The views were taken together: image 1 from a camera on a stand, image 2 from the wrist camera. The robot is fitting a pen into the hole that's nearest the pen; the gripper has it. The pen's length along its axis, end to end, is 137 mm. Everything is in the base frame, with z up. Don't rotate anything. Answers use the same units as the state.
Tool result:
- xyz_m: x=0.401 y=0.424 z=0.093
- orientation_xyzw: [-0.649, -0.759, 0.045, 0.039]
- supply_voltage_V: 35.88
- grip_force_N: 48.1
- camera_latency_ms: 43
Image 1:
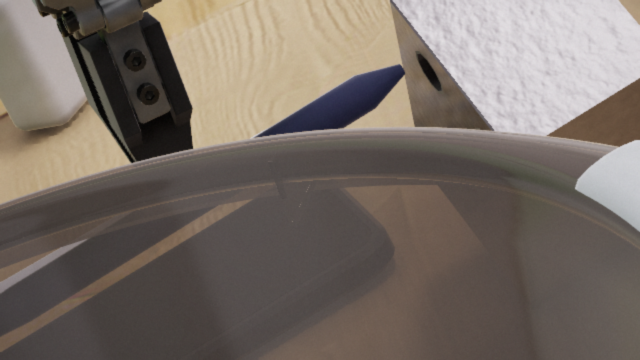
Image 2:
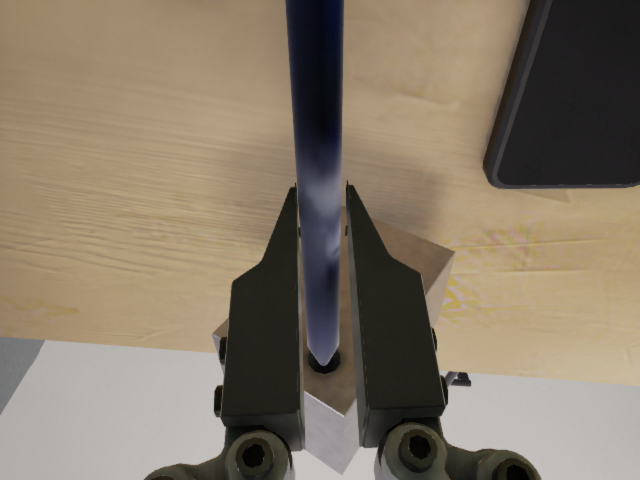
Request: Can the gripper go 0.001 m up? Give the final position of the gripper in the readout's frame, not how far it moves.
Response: x=0.401 y=0.424 z=0.094
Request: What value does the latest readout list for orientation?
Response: [-0.649, -0.759, 0.045, 0.039]
